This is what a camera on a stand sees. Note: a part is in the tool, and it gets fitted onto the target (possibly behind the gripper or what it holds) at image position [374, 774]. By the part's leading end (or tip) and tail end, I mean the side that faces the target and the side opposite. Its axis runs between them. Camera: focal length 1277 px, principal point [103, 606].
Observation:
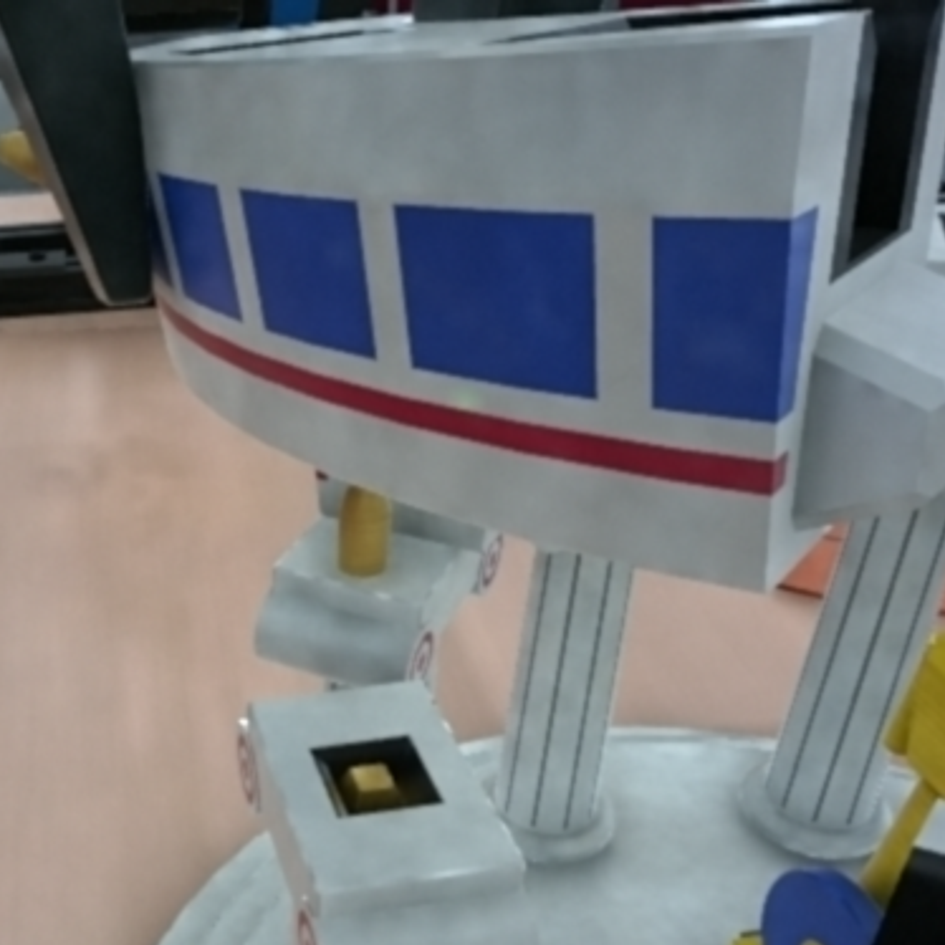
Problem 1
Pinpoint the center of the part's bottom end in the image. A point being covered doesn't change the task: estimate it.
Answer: [393, 361]

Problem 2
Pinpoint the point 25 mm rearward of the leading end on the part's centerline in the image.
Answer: [390, 68]

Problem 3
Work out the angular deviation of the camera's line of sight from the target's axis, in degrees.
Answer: 49 degrees

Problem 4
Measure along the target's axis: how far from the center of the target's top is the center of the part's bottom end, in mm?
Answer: 48.6 mm

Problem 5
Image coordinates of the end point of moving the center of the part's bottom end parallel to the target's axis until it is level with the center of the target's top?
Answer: [366, 764]

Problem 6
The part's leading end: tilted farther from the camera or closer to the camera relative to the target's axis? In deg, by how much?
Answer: closer, 8 degrees

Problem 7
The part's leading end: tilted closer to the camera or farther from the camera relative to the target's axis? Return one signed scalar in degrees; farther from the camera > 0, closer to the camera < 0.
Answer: -8

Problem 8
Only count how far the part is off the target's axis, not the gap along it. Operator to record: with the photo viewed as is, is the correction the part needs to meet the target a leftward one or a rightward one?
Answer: Rightward

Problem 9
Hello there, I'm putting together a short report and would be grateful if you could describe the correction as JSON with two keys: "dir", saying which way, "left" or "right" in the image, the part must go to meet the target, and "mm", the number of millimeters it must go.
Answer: {"dir": "right", "mm": 1.0}

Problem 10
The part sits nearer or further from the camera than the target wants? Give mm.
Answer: Further, 1.7 mm.

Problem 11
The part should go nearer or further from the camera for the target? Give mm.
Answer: Nearer, 1.7 mm.
